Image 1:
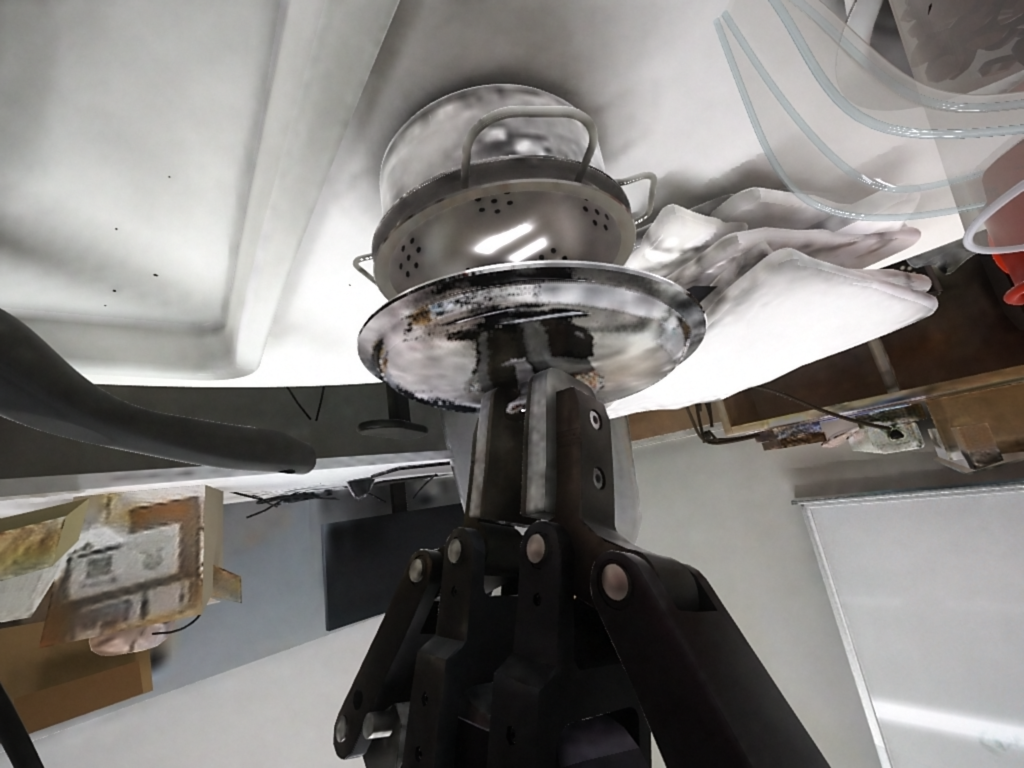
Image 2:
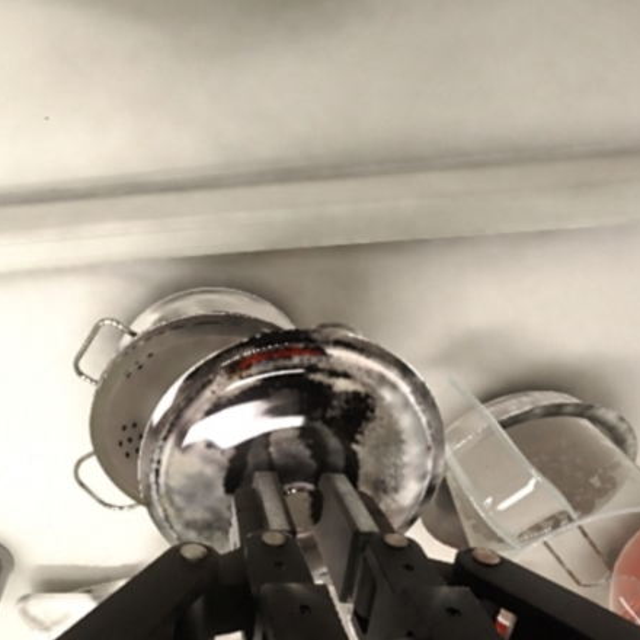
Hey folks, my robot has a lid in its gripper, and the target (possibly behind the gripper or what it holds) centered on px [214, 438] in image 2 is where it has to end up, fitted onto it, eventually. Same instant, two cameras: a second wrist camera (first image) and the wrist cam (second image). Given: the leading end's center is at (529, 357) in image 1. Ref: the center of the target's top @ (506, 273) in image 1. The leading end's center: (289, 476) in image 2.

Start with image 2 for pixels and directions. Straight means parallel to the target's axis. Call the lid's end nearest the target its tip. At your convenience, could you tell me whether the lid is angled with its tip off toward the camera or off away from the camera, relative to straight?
Away
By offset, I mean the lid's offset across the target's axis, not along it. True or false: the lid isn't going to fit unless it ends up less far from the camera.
False
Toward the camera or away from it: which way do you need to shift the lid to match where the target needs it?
Away
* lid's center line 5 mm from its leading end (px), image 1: (530, 373)
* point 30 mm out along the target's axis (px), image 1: (519, 344)
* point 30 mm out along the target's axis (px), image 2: (217, 489)
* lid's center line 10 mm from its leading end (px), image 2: (294, 494)
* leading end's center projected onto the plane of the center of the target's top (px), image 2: (273, 397)
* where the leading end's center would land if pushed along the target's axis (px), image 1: (506, 227)
